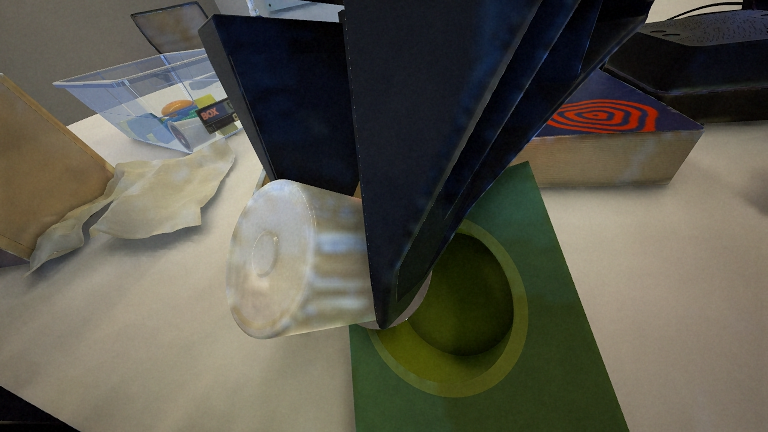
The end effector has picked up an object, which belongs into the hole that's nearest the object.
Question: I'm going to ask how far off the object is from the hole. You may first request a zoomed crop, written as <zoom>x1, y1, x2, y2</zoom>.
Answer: <zoom>220, 32, 620, 432</zoom>
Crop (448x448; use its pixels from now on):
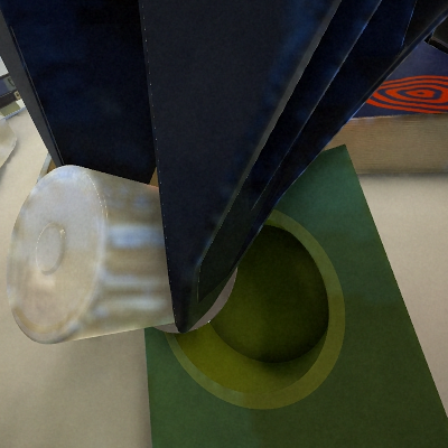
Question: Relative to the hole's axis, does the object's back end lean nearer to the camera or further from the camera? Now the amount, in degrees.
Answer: further, 1.1 degrees
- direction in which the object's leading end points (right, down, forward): [0.54, 0.19, 0.82]
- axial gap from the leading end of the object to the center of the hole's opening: 2.6 mm
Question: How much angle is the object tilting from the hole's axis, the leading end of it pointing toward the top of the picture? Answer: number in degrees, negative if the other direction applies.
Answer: 0.4
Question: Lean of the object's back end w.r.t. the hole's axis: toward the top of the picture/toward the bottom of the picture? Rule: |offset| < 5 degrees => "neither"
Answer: neither
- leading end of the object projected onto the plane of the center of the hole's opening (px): (174, 254)
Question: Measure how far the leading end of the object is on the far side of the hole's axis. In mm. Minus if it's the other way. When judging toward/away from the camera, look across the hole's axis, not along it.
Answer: 21.1
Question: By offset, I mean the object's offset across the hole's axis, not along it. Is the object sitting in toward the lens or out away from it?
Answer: out
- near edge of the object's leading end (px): (238, 248)
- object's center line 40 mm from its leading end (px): (67, 248)
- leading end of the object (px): (170, 254)
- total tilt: 1.2 degrees
